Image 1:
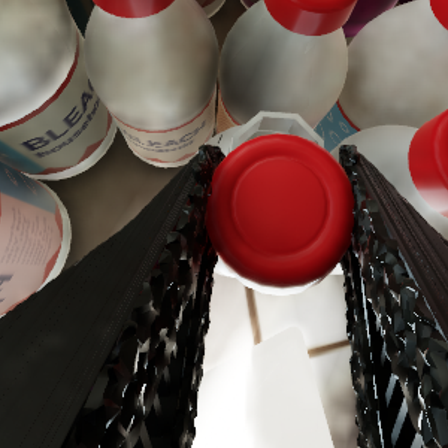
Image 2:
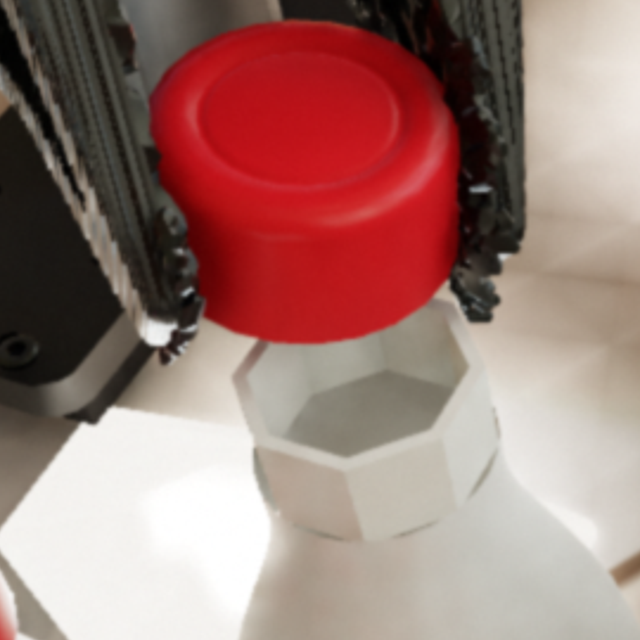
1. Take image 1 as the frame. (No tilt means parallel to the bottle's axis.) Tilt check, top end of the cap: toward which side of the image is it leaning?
Left
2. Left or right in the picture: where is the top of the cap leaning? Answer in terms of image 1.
Left
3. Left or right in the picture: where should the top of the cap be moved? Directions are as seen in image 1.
Right
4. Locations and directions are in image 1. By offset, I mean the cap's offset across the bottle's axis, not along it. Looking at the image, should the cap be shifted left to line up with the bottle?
No
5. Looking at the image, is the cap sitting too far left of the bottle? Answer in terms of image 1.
Yes
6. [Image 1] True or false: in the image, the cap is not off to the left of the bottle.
False
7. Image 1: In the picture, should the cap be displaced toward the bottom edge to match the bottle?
No
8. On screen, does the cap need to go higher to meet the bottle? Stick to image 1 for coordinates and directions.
Yes
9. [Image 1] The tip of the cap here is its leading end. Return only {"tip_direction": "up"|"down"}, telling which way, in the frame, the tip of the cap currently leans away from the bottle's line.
{"tip_direction": "down"}
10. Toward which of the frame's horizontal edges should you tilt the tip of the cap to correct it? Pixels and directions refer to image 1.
Toward the top edge
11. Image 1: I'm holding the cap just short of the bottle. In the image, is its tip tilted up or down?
Down
